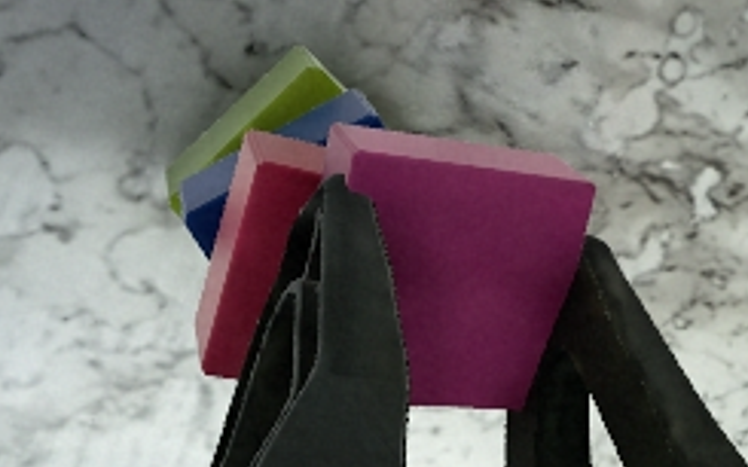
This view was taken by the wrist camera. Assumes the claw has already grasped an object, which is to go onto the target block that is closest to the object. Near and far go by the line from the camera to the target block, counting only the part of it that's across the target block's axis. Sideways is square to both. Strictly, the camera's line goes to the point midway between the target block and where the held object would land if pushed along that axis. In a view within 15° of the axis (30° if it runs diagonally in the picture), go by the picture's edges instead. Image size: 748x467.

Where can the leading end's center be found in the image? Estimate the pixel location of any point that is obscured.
(423, 251)
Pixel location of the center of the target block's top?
(346, 294)
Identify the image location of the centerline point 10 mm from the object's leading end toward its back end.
(445, 278)
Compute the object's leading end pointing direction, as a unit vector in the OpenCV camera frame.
[-0.32, -0.32, 0.89]
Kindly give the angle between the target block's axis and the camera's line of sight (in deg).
26.3
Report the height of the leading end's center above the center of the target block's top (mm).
1.3
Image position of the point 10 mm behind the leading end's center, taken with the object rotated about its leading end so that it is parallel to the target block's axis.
(443, 282)
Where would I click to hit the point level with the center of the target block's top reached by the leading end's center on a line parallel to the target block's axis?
(421, 247)
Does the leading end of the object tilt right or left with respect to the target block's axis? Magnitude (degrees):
2.2° left
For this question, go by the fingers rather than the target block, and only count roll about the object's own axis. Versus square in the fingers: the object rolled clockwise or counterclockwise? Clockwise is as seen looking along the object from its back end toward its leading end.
counterclockwise
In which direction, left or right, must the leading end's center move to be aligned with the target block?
left
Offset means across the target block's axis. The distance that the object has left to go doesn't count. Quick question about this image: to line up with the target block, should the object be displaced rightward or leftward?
It should be displaced leftward.
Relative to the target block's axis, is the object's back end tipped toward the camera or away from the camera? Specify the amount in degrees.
2.1° toward
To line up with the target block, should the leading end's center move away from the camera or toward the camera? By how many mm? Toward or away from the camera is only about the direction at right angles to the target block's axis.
0.7 mm away
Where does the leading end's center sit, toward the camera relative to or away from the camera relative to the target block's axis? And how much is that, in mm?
0.7 mm toward
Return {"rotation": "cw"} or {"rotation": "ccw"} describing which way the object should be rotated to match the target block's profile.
{"rotation": "cw"}
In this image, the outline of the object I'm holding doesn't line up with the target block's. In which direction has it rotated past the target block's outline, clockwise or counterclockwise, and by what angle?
Counterclockwise, 5.7°.
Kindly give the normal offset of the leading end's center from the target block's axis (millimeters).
11.3
